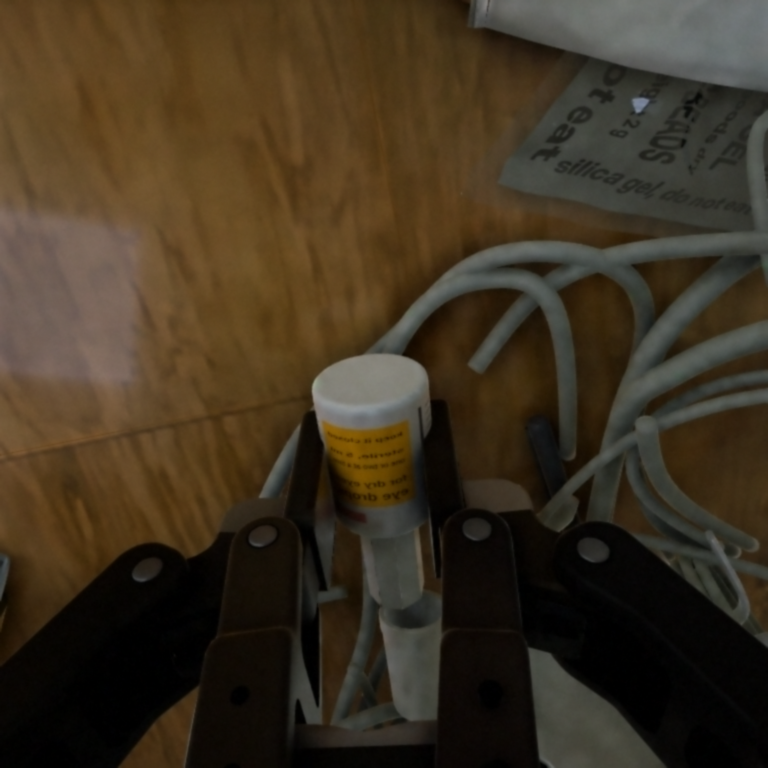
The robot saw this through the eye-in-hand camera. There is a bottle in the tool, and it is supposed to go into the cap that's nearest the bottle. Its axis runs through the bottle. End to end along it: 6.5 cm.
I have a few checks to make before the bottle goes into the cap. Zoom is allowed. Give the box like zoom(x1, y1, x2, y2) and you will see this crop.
zoom(220, 370, 560, 710)
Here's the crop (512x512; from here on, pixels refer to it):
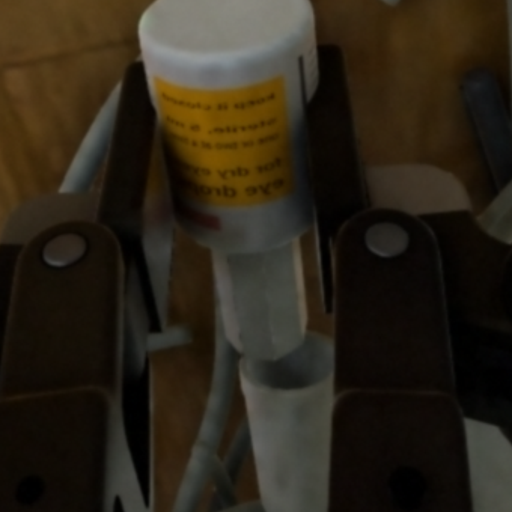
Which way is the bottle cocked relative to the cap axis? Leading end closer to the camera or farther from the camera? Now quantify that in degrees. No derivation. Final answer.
Farther, 15°
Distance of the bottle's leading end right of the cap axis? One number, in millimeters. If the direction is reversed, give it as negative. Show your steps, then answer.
Leading end at [266, 327], cap at [291, 360]
Gap along the axis ≈ 7.4 mm
Pushed straight in, it lands at [270, 363]
Its miss has a component of 21.5 px left
Scale that way ≈ 5.49 px/mm
Offset = 21.5 / 5.49 = 3.9 mm
=> -3.9
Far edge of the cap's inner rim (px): [288, 333]
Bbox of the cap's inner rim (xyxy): [247, 333, 337, 389]
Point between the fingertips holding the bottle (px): [241, 94]
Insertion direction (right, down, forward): [0.10, 0.97, 0.23]
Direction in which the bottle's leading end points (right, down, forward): [0.10, 0.87, 0.47]
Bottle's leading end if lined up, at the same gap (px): [288, 324]
